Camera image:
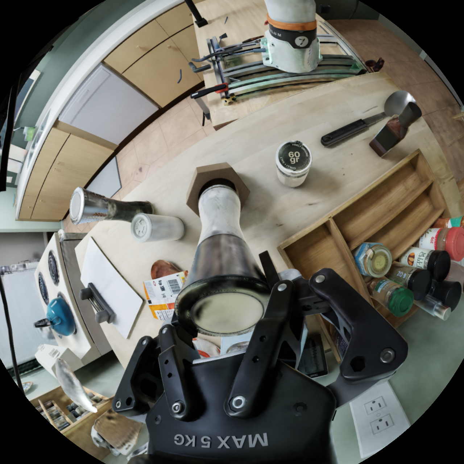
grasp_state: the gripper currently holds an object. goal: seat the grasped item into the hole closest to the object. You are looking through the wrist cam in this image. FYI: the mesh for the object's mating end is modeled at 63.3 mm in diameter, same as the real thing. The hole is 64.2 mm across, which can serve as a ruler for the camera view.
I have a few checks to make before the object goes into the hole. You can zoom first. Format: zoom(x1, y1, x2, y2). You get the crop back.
zoom(110, 100, 340, 330)
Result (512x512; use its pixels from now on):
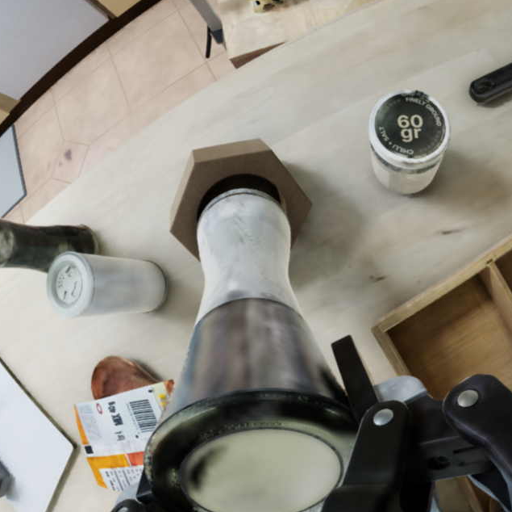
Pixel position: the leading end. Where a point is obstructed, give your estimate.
(243, 233)
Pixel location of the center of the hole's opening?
(242, 217)
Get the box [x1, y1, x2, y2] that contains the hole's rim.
[196, 173, 286, 257]
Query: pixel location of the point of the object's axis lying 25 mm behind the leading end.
(244, 248)
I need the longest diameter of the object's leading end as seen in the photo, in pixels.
94
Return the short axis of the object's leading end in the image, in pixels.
87
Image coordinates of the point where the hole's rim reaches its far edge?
(257, 254)
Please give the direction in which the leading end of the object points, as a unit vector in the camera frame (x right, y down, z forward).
[-0.08, -0.48, 0.87]
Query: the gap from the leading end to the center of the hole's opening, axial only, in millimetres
16.6
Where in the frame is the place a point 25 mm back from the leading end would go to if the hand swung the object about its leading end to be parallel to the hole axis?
(250, 250)
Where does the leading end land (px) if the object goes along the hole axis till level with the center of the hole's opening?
(240, 224)
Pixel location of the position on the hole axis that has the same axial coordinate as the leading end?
(246, 226)
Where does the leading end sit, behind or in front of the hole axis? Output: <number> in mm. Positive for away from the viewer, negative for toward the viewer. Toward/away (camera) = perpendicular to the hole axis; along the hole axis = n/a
4.4
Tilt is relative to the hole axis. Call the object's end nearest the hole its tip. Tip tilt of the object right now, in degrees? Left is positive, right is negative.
-6.1°
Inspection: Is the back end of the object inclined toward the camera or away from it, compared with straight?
The back end is inclined 6.3° toward the camera.
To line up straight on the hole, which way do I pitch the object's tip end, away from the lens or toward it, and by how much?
Toward the lens, 6.3°
